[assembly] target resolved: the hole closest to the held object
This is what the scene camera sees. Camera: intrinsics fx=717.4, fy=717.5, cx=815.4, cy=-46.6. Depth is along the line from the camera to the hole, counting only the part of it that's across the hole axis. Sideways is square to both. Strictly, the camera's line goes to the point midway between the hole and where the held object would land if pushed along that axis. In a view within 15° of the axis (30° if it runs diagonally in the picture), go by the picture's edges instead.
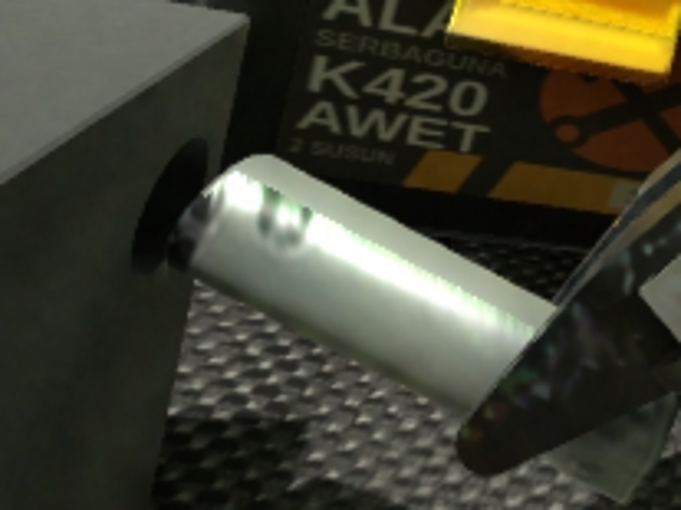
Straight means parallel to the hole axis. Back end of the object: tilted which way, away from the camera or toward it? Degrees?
Toward the camera, 7°
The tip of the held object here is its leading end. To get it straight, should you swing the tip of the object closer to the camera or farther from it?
closer
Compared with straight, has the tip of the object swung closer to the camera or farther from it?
farther
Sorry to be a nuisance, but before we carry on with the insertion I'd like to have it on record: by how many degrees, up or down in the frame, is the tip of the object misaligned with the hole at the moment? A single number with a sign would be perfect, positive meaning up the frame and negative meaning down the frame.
+21°
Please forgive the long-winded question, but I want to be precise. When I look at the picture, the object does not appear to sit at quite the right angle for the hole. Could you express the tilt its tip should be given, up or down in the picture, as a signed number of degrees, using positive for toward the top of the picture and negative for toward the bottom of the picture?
-21°
